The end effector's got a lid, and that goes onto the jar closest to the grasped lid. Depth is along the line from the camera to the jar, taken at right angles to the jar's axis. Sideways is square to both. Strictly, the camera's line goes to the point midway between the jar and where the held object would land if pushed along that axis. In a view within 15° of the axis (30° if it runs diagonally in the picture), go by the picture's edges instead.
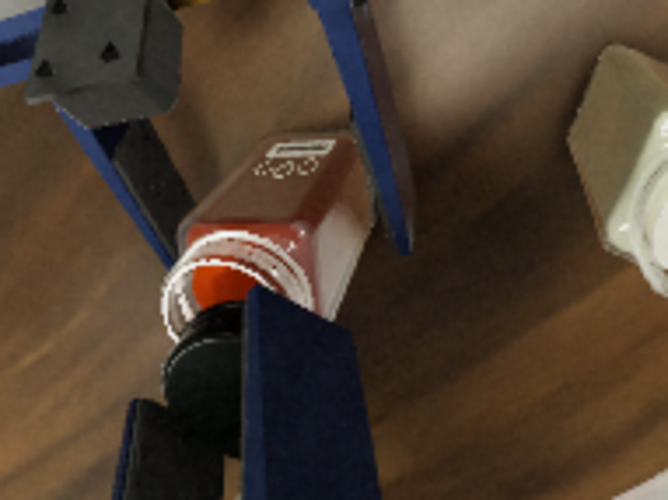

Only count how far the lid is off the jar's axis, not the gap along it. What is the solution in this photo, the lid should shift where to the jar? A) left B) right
A
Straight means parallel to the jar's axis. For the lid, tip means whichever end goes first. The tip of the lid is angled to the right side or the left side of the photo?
It is angled to the left side.
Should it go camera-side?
Yes.
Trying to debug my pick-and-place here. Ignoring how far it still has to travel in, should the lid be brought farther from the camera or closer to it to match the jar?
Closer
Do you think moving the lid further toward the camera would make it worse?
No
